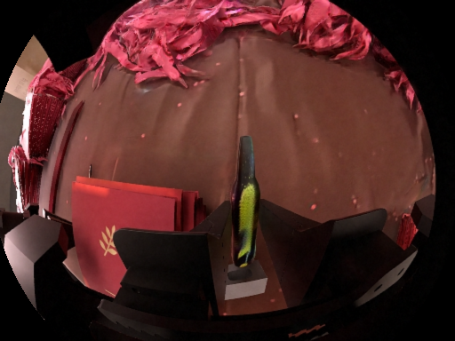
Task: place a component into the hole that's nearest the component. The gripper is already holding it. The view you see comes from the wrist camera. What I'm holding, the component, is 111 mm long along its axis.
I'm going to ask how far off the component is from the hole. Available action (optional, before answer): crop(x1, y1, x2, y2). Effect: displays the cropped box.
crop(190, 170, 300, 280)
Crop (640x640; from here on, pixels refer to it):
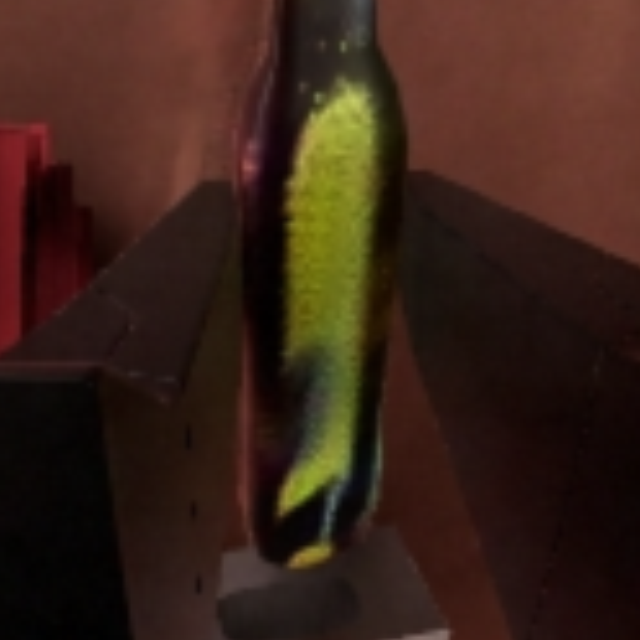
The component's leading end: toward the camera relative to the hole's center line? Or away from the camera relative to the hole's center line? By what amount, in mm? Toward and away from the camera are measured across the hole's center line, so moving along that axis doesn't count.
away, 11.3 mm
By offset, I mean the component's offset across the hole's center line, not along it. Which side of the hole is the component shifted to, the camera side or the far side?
The far side, 11.3 mm.
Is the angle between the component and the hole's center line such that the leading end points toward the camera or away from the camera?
away
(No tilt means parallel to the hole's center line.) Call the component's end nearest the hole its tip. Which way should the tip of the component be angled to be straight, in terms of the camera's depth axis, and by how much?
Toward the camera, 11°
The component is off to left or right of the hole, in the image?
Right
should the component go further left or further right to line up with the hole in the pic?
further left
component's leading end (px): [306, 554]
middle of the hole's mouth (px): [289, 609]
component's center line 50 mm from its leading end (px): [317, 321]
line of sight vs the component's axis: 34°
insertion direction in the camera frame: [0.01, 0.98, 0.21]
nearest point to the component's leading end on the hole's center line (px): [289, 605]
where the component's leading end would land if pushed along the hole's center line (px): [305, 558]
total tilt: 11°
